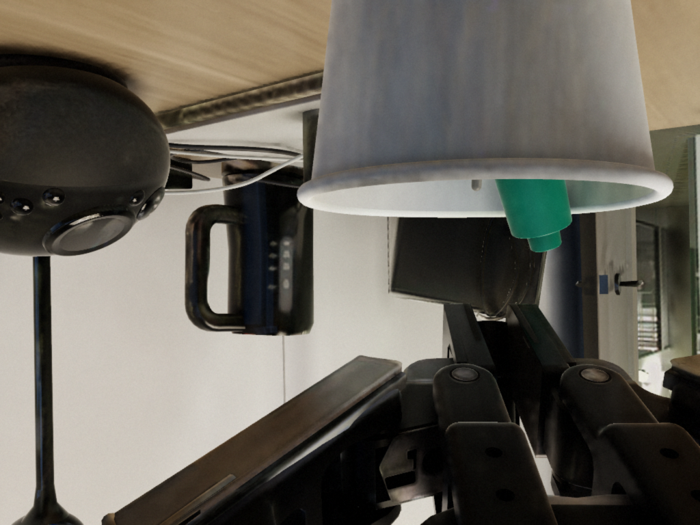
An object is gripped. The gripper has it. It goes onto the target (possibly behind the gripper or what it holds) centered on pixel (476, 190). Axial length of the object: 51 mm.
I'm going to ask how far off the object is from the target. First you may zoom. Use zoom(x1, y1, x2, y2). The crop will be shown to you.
zoom(370, 170, 590, 390)
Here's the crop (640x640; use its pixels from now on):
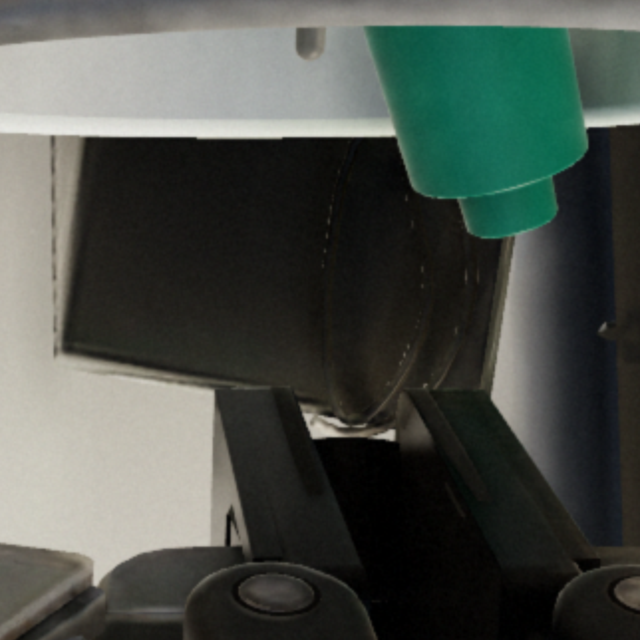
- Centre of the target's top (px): [310, 59]
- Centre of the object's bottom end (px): [337, 451]
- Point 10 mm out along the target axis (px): [312, 172]
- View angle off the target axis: 83 deg
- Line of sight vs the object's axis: 78 deg
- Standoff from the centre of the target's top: 35.0 mm
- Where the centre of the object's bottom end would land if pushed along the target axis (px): [331, 63]
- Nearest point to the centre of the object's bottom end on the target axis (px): [317, 456]
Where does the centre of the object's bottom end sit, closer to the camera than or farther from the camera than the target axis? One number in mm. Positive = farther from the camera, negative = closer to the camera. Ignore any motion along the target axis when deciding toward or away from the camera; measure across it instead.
+4.3
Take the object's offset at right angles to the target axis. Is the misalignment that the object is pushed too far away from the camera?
Yes
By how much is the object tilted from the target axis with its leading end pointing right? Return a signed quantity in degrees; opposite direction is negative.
-2
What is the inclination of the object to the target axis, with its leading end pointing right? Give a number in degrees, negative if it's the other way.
-2
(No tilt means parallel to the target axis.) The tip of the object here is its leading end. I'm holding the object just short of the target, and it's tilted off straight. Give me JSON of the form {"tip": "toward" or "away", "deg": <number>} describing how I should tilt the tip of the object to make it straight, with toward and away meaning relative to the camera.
{"tip": "toward", "deg": 18}
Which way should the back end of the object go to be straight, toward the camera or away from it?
Away from the camera, by 18°.
